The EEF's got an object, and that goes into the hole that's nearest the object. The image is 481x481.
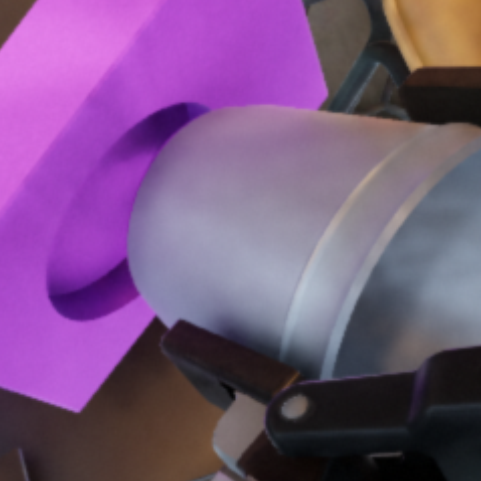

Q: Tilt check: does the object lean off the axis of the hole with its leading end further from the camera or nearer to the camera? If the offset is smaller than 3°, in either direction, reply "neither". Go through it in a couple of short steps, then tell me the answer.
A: If it were straight, the object would be seen about 65° from end-on
It's seen about 48° from end-on
Its rear end leans 65 - 48 = 17° nearer to the camera, so its leading end points further from the camera
Answer: Further
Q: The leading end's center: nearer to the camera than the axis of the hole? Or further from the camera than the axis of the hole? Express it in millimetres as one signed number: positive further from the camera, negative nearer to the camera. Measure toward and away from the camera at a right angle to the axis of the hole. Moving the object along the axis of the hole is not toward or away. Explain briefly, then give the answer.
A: Leading end at [208, 214], hole at [140, 218]
Gap along the axis ≈ 11.6 mm
Pushed straight in, it lands at [176, 192]
Its miss has a component of 14.8 px further from the camera
Scale that way ≈ 1.77 px/mm
Offset = 14.8 / 1.77 = 8.4 mm
Answer: +8.4
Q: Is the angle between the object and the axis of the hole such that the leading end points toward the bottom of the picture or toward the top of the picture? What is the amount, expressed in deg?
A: Down, 7°
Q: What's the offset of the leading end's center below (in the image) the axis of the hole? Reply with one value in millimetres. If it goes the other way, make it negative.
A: -11.0
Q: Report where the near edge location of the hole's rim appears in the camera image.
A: [81, 181]
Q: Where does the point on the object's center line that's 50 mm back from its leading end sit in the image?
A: [364, 283]
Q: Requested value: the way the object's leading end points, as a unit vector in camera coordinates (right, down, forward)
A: [-0.57, -0.39, 0.72]
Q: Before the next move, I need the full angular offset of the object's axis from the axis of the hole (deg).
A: 19°
